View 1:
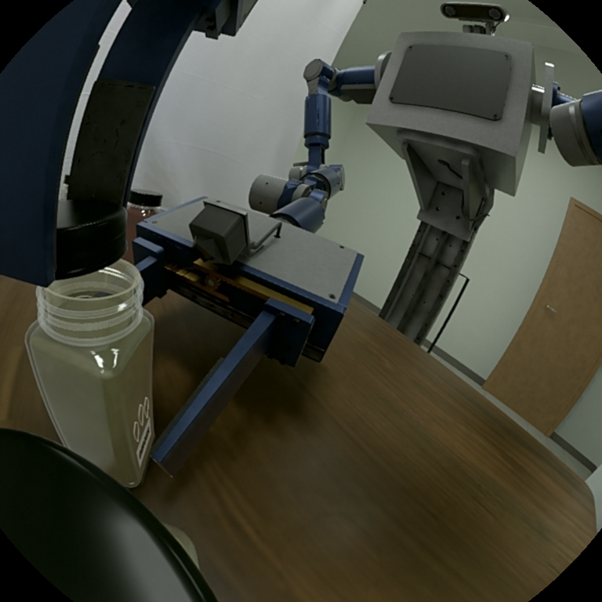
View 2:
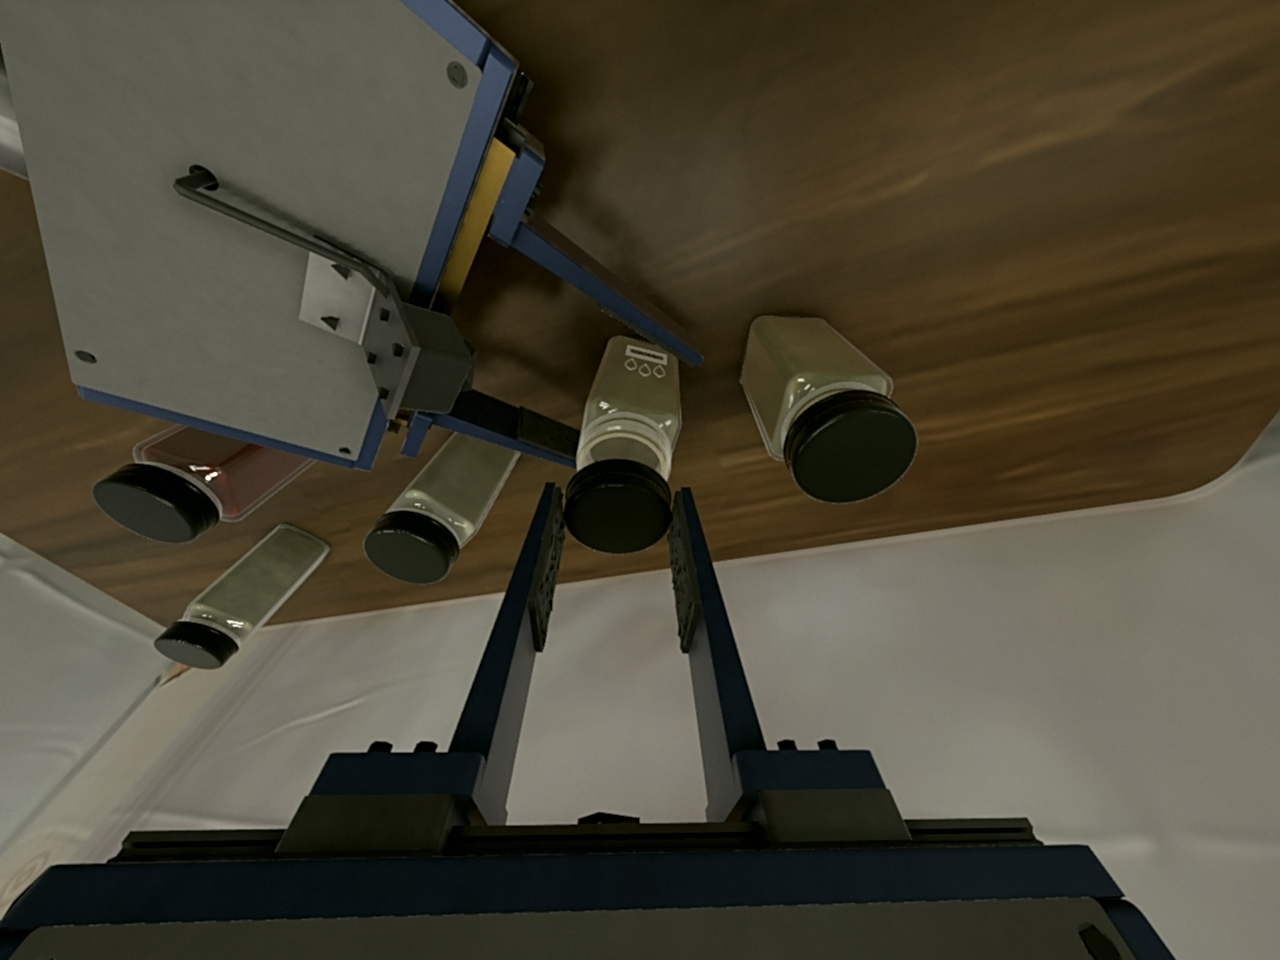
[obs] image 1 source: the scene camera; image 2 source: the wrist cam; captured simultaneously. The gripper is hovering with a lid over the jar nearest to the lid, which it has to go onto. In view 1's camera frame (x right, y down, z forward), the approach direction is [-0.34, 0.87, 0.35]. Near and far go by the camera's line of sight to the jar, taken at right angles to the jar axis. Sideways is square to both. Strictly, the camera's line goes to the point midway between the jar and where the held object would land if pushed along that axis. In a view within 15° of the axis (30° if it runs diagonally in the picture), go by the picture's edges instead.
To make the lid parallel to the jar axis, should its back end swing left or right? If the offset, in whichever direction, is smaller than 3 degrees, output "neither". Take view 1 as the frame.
Right
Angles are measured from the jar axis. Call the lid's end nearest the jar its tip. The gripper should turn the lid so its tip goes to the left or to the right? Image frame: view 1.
So the tip goes to the left.
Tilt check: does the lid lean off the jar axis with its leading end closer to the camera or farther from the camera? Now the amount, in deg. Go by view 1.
1 degree farther
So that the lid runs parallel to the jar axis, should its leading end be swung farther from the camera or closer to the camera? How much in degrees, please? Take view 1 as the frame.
1 degree closer
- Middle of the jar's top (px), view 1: (89, 272)
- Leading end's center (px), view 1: (68, 251)
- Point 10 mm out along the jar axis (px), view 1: (91, 242)
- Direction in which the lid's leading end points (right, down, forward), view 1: [-0.27, 0.86, 0.44]
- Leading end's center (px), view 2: (618, 498)
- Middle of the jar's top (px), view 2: (622, 472)
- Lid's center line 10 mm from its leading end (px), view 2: (617, 517)
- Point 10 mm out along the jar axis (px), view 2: (619, 488)
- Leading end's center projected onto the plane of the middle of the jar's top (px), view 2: (619, 490)
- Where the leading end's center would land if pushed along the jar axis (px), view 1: (68, 267)
